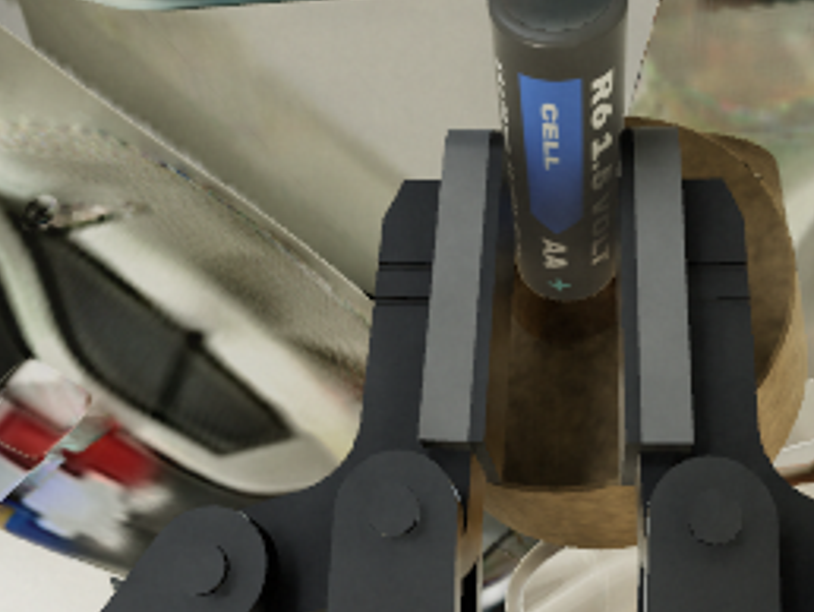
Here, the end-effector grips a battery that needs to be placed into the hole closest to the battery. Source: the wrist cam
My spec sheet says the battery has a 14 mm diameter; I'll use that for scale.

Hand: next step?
Swing the battery's tail end 12° to the left and 5° away from the viewer, pivoting on its leading end. Shift the battery 2.7 mm away from the viewer. Then slide it straight in.
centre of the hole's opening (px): (571, 282)
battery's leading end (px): (567, 263)
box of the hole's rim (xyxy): [507, 226, 638, 342]
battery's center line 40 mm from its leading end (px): (559, 58)
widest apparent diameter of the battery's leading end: 102 px
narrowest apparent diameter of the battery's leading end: 85 px
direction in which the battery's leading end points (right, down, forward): [0.07, 0.54, 0.84]
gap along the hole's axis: 8.7 mm
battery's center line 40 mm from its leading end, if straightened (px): (474, 67)
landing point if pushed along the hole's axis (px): (582, 294)
